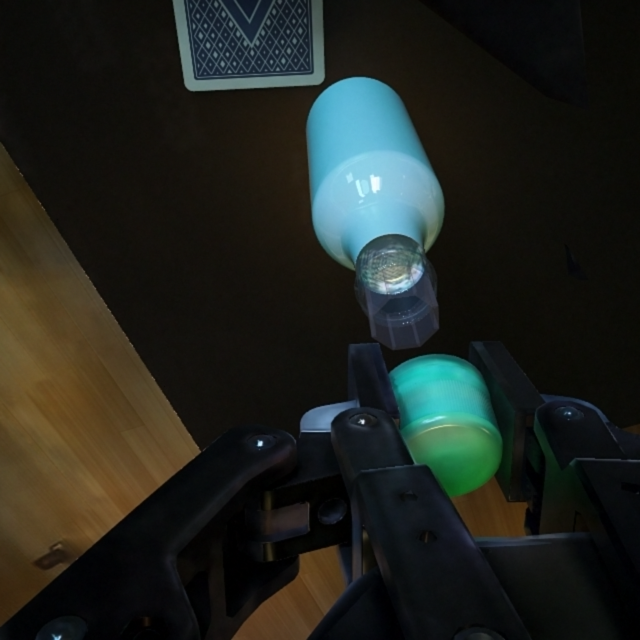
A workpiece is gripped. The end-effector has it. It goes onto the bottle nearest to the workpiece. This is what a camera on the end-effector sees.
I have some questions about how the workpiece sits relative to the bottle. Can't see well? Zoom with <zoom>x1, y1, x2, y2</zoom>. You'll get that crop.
<zoom>250, 240, 550, 540</zoom>
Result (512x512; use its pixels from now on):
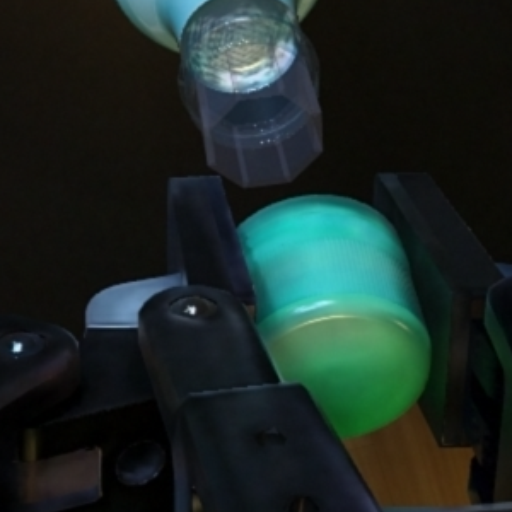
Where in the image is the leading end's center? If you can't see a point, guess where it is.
(309,267)
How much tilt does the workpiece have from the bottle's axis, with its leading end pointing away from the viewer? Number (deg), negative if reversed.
0
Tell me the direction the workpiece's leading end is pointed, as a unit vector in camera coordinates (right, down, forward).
[-0.03, -0.57, 0.82]
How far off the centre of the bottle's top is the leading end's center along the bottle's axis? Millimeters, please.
38 mm
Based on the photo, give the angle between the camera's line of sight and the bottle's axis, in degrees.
36°
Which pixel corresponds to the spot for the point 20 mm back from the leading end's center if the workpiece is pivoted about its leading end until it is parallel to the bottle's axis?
(337,376)
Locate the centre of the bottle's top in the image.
(263,139)
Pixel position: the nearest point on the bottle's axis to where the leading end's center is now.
(302,297)
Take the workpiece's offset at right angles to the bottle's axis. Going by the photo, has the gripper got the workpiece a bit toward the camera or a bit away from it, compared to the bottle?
A bit toward the camera, 5 mm.
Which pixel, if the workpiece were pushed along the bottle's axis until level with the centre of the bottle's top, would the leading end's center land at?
(268,111)
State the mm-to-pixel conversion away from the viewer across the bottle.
4.9
